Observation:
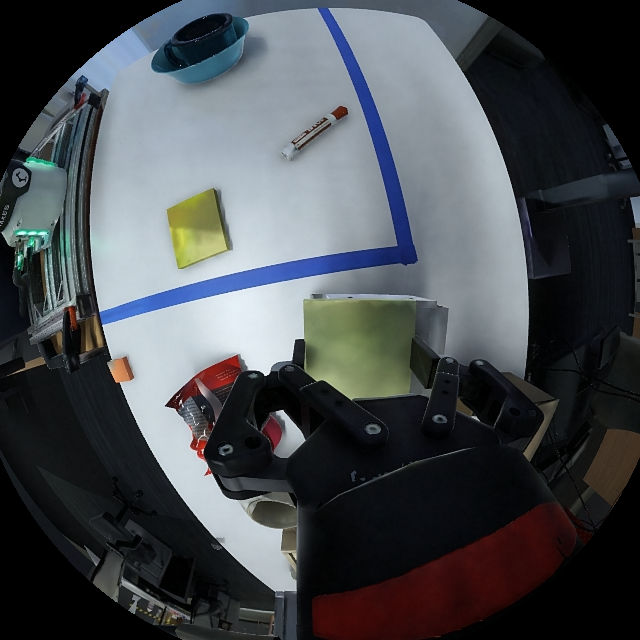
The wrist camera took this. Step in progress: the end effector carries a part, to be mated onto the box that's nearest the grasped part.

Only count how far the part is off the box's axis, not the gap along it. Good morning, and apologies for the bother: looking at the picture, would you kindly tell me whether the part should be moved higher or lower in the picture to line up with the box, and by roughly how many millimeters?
Lower, by 22.7 mm
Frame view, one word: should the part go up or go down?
down
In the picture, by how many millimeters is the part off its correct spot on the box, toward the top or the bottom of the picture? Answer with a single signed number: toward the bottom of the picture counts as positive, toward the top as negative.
-22.7 mm
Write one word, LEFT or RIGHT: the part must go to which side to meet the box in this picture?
RIGHT
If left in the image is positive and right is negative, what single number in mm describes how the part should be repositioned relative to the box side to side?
-20.7 mm
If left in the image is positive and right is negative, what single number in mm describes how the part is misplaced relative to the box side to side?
+20.7 mm
